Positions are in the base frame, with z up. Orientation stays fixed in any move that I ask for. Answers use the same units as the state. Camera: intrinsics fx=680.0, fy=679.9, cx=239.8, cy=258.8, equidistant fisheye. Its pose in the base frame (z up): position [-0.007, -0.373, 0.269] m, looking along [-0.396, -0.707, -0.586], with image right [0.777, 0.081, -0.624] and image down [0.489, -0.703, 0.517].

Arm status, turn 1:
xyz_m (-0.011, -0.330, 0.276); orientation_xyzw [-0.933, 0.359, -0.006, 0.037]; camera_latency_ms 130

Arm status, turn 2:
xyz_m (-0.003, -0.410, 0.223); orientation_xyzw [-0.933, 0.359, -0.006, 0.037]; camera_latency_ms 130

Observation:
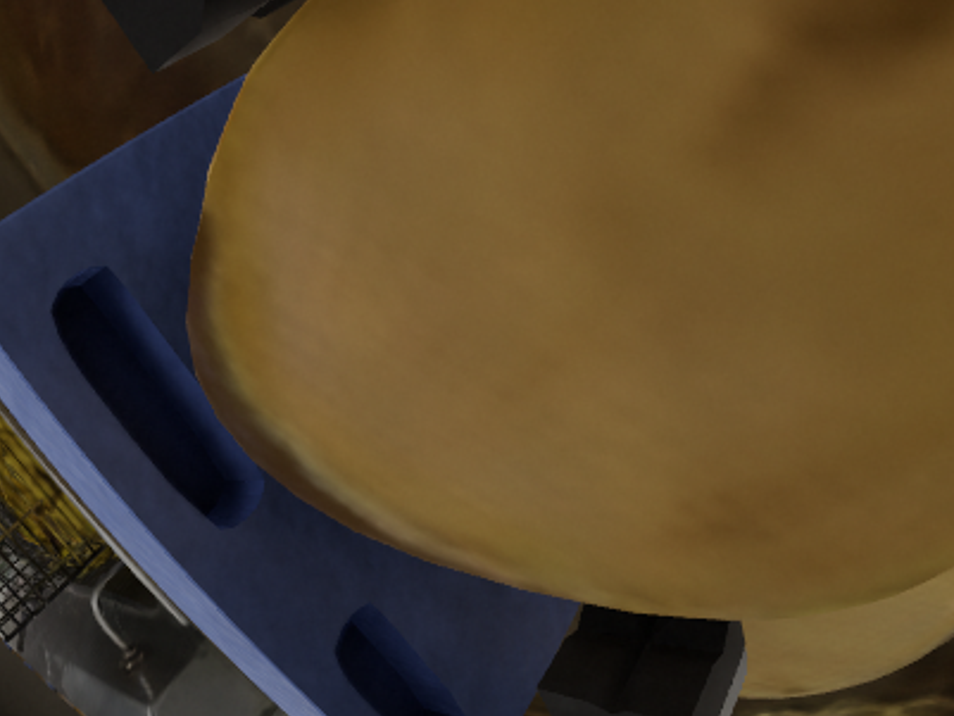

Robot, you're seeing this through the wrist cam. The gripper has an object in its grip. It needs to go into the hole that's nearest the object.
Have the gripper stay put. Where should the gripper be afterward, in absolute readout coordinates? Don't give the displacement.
(-0.003, -0.410, 0.223)
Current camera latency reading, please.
130 ms
